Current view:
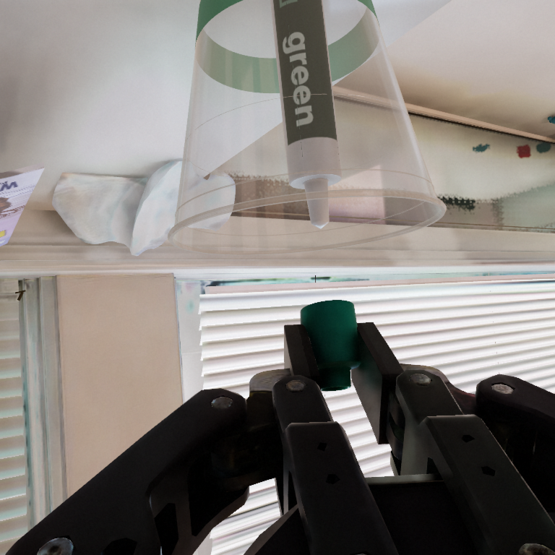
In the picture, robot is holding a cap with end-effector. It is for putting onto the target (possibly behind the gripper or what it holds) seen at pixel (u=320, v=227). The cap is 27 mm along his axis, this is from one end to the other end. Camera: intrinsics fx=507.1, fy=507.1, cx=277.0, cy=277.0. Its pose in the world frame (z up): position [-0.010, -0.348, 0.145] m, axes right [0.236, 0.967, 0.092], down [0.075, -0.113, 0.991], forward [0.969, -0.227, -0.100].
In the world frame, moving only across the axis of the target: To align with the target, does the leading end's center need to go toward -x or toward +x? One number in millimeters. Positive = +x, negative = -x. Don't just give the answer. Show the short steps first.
Move to the right ≈ 0.6 mm, along [0.14, 0.99, 0.00]
Move away from the viewer ≈ -5.4 mm, along [0.99, -0.14, 0.00]
x: 0.6 × 0.14 + -5.4 × 0.99 = -5.3 mm
Final answer: -5.3

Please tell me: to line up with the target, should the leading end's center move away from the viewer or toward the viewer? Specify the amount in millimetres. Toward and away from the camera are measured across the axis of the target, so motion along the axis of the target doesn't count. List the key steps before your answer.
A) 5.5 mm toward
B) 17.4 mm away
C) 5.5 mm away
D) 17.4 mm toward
Leading end at [326, 307], target at [320, 227]
Gap along the axis ≈ 26.4 mm
Pushed straight on, it lands at [318, 230]
Its miss has a component of 3.0 px away from the viewer
Scale that way ≈ 0.55 px/mm
Offset = 3.0 / 0.55 = 5.5 mm
Final answer: A

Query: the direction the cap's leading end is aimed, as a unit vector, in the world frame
[0.27, -0.03, -0.96]

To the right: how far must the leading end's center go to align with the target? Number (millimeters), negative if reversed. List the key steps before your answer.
Leading end at [326, 307], target at [320, 227]
Gap along the axis ≈ 26.4 mm
Pushed straight on, it lands at [318, 230]
Its miss has a component of 1.9 px to the left
Scale that way ≈ 2.98 px/mm
Offset = 1.9 / 2.98 = 0.6 mm
Final answer: 0.6

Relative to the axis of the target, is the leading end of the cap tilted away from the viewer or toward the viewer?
Away

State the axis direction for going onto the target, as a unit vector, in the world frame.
[0.00, 0.00, -1.00]

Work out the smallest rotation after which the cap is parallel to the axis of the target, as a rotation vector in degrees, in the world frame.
[2, 16, 0]

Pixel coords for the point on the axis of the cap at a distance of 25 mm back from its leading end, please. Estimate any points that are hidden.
[333, 381]

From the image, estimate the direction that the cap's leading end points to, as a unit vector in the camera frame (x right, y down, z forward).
[-0.06, -0.93, 0.36]

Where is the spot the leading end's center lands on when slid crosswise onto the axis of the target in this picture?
[328, 306]

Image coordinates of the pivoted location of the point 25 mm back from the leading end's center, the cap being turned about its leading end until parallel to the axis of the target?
[334, 382]
